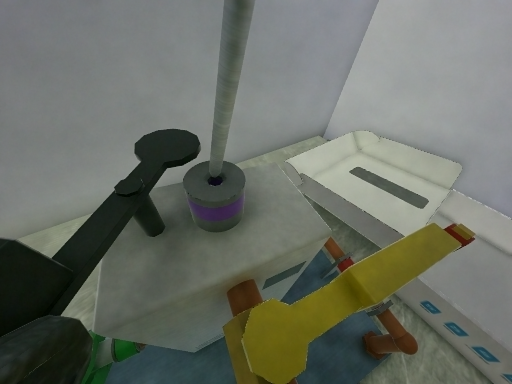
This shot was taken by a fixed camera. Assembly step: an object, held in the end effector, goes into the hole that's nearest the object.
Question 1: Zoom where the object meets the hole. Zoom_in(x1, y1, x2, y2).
zoom_in(170, 110, 280, 220)
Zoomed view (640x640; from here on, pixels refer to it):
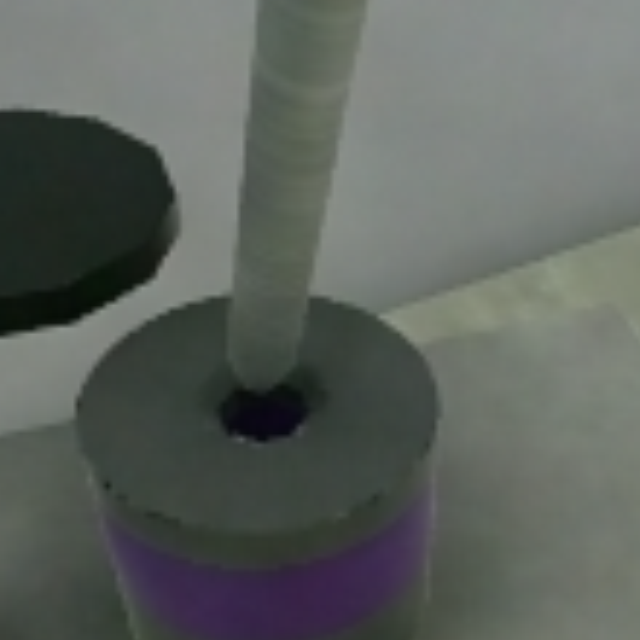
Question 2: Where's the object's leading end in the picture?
(257, 379)
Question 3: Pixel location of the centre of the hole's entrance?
(262, 396)
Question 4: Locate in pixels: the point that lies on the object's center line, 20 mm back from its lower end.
(282, 211)
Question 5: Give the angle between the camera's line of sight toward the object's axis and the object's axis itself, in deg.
30
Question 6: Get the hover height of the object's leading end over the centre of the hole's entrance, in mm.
2
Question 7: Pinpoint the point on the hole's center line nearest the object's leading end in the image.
(260, 374)
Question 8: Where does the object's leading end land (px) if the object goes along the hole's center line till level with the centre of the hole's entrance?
(260, 401)
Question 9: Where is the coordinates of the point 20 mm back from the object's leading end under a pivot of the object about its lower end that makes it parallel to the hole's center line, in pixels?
(231, 138)
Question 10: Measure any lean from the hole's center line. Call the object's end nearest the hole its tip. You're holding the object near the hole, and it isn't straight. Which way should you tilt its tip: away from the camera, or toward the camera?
toward
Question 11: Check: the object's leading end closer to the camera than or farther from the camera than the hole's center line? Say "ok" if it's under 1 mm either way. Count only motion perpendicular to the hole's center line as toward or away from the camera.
ok
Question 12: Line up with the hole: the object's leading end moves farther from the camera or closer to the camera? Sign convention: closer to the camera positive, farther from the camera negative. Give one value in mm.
0
